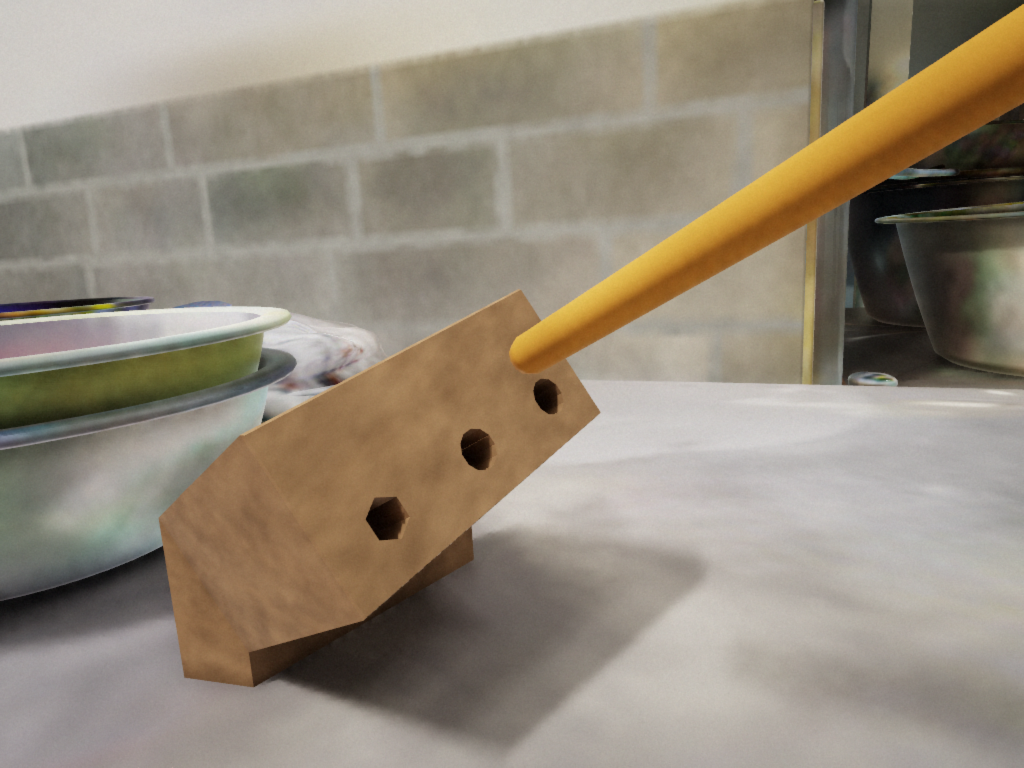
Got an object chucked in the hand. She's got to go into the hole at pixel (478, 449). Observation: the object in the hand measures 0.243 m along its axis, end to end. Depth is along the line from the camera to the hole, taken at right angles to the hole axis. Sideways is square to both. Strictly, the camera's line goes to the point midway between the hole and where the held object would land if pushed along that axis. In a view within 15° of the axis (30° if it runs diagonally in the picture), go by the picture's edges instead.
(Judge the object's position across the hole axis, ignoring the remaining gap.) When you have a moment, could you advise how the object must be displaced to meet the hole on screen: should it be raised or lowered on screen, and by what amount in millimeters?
Lowered, 9.3 mm
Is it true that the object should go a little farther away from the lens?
Yes
